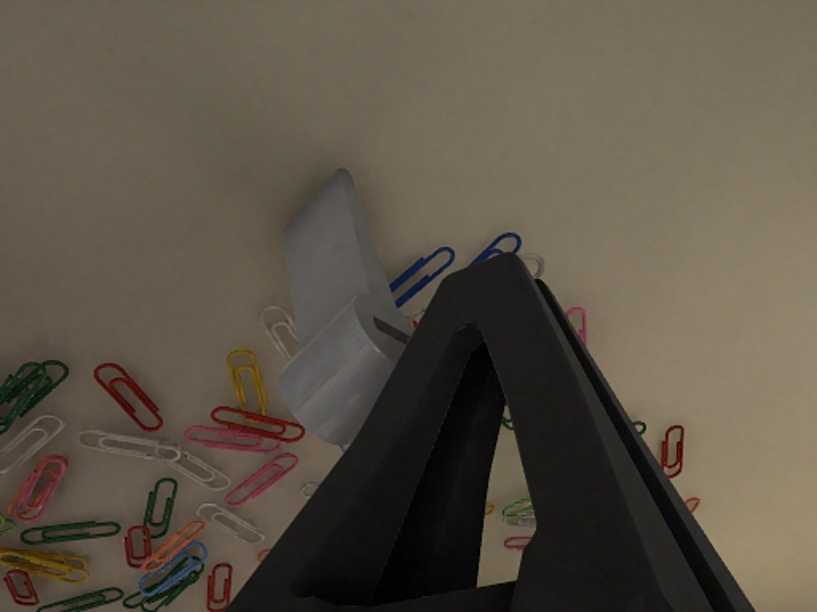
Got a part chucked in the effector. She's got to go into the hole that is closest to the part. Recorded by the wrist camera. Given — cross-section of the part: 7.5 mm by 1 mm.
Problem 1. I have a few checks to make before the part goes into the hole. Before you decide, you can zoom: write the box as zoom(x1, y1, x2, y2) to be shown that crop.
zoom(320, 240, 480, 400)
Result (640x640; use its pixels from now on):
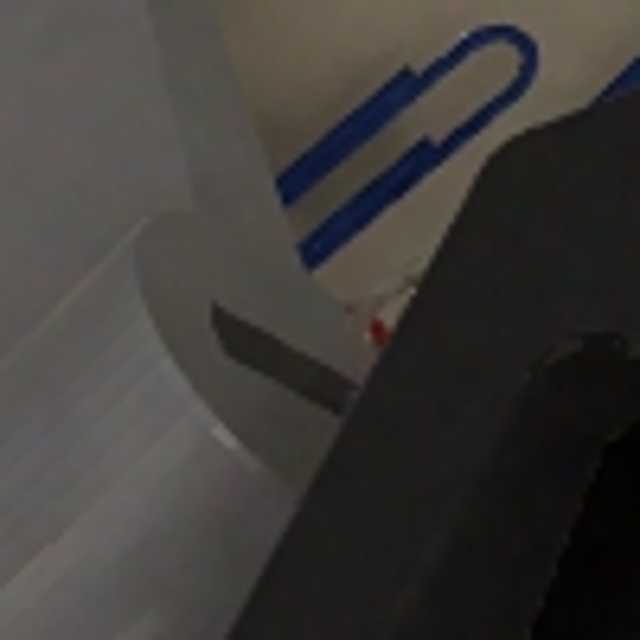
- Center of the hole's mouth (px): (294, 369)
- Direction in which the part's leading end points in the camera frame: [-0.80, 0.48, 0.36]
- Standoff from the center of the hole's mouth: 1.5 mm
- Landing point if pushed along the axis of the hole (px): (339, 393)

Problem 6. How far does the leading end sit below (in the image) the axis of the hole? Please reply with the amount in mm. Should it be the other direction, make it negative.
2.1

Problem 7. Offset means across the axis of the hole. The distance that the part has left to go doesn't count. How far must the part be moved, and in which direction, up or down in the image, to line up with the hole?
2.1 mm up

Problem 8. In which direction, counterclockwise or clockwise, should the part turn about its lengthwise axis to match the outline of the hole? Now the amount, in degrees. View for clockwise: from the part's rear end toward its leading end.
Counterclockwise, 8°

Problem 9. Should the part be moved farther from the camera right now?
No

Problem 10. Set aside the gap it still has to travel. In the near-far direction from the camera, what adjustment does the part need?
Move it nearer the camera.

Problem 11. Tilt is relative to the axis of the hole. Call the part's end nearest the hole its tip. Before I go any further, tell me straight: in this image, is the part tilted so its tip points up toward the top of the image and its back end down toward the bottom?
Yes
